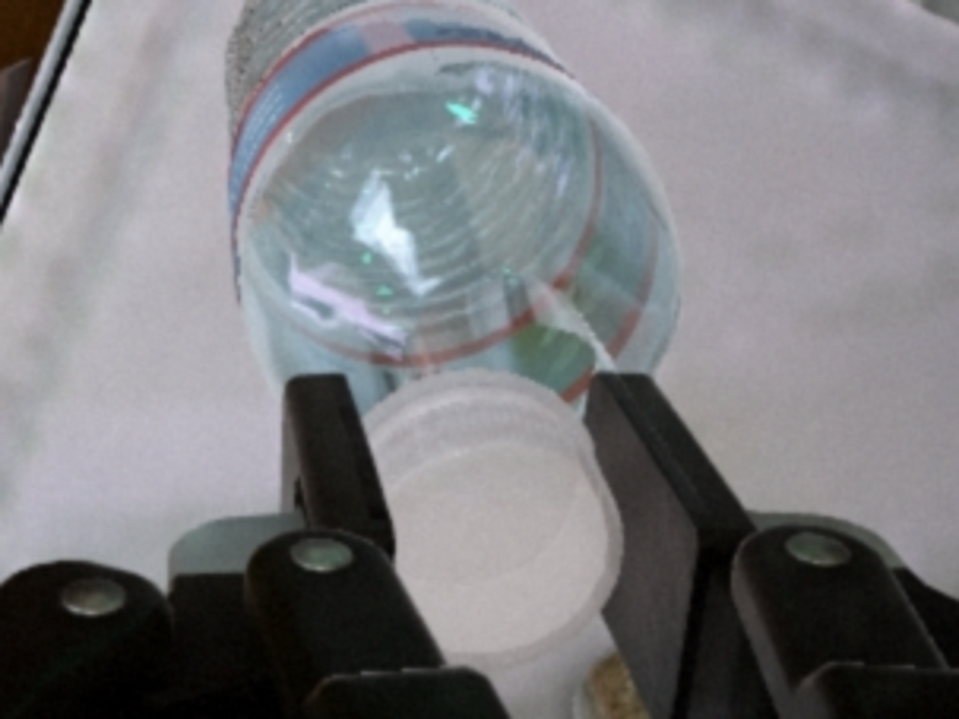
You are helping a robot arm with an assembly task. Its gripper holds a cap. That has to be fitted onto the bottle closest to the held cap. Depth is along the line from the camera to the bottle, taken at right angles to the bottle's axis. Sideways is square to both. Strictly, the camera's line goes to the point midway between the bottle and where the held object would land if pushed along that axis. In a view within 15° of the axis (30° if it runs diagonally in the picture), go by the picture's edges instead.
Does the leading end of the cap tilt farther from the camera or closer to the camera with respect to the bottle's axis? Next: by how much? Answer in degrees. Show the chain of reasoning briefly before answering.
Leading end at [464, 489]
10 mm back along its center line: [481, 537]
If it were straight, that would be at [480, 534]
The difference has a component of 3.1 px farther from the camera
At about 8.7 px/mm, that's 3.1 / 8.7 = 0.4 mm
Its back end leans asin(0.4 / 10) = 2° that way, so its leading end points closer to the camera
=> Closer, 2°
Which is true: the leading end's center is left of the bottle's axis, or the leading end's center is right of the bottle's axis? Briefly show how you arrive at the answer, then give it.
Leading end at [464, 489], bottle at [523, 423]
Gap along the axis ≈ 16.4 mm
Pushed straight on, it lands at [441, 425]
Its miss has a component of 76.1 px left
Scale that way ≈ 8.72 px/mm
Offset = 76.1 / 8.72 = 8.7 mm
=> Left
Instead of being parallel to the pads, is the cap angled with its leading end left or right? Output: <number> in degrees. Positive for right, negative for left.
0
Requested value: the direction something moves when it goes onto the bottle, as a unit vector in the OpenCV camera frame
[-0.01, -0.39, 0.92]
